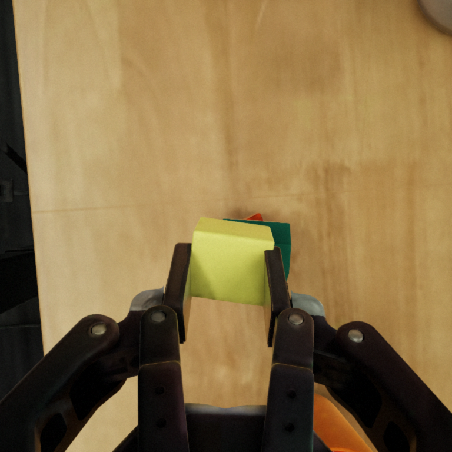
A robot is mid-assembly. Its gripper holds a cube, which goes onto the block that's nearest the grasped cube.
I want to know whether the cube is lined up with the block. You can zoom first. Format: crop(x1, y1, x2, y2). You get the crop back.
crop(120, 140, 350, 370)
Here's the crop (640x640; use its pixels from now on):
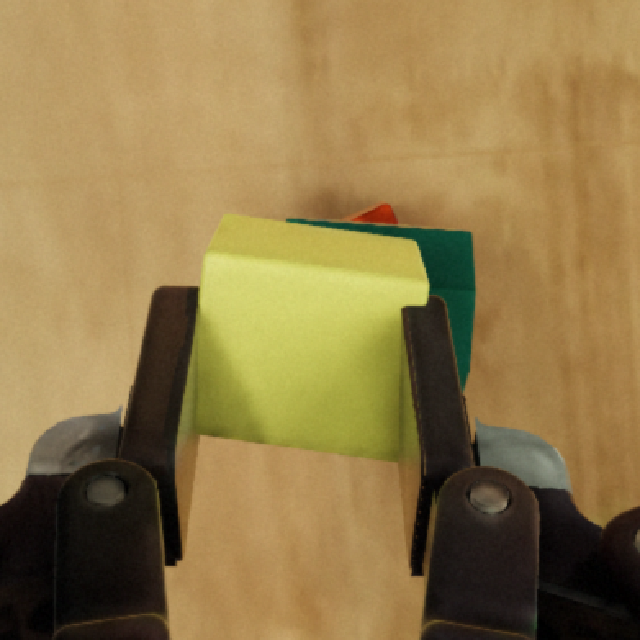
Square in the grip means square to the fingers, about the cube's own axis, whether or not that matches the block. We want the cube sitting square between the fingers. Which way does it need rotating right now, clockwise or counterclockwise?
It needs rotating counterclockwise, by 7°.
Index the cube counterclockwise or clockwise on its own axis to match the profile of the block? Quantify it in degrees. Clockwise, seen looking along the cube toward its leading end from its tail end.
counterclockwise, 3°
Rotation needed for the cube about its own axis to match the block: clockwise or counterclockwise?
counterclockwise
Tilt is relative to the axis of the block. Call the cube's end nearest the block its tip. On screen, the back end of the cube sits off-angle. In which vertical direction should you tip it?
Up
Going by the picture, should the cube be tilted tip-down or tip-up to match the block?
tip-down
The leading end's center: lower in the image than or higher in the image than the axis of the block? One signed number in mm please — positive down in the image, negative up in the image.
-5.0
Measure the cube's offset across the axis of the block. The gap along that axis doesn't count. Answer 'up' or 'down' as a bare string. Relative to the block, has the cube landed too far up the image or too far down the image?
up
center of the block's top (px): (375, 325)
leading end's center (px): (308, 311)
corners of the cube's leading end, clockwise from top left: (223, 212), (417, 239), (392, 408), (200, 381)
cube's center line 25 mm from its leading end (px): (307, 334)
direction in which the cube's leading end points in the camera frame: [0.01, -0.08, 1.00]
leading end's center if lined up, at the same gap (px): (382, 340)
